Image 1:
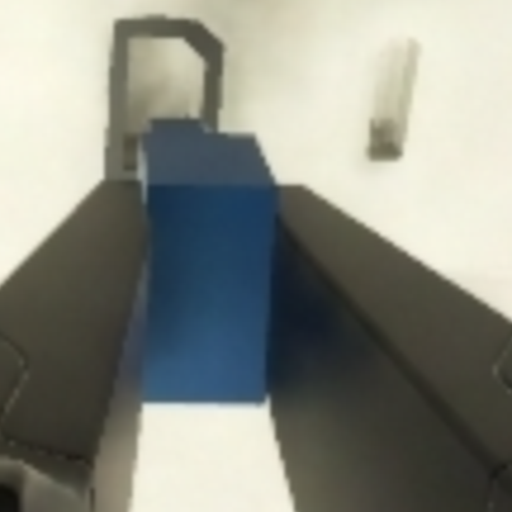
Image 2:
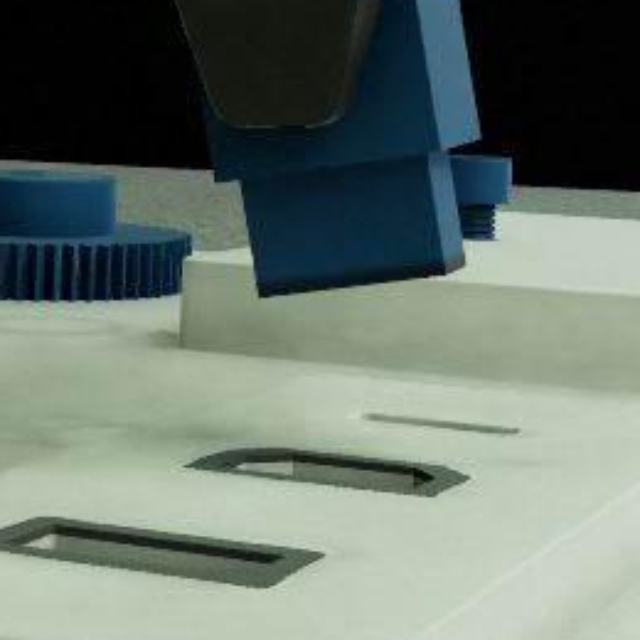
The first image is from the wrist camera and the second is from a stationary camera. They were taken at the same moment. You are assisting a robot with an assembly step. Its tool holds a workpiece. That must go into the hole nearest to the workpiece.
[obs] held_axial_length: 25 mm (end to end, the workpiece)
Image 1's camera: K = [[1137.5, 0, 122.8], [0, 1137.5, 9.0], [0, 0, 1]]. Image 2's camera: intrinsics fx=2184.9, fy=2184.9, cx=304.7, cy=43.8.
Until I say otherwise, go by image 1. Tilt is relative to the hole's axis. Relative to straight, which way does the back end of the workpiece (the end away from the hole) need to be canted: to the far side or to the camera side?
Far side
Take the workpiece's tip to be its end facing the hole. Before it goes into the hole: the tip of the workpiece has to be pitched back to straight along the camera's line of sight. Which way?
Toward the lens
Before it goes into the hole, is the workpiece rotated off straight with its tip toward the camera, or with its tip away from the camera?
It's rotated with its tip away from the camera.
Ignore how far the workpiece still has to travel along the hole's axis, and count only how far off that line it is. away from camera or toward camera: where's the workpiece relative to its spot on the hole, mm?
away from camera, 2 mm
